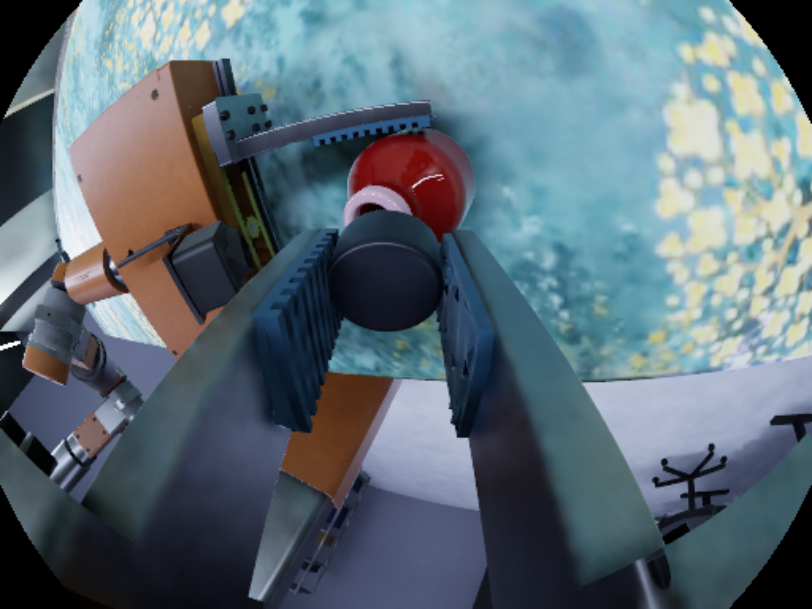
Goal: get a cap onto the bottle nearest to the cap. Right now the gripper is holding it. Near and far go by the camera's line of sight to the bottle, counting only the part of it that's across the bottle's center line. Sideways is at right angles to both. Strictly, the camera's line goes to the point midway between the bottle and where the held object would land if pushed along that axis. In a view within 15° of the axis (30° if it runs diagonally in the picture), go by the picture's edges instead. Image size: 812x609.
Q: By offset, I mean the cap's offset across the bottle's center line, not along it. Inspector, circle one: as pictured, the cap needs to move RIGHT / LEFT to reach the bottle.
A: Left

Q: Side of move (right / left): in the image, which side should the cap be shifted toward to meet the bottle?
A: Left

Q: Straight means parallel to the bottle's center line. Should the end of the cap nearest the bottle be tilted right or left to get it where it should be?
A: right

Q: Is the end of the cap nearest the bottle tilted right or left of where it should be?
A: left

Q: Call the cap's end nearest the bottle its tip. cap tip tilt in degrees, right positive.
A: -16

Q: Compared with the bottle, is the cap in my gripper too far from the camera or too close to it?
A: It's too close to the camera.

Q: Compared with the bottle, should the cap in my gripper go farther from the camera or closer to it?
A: It should go farther from the camera.
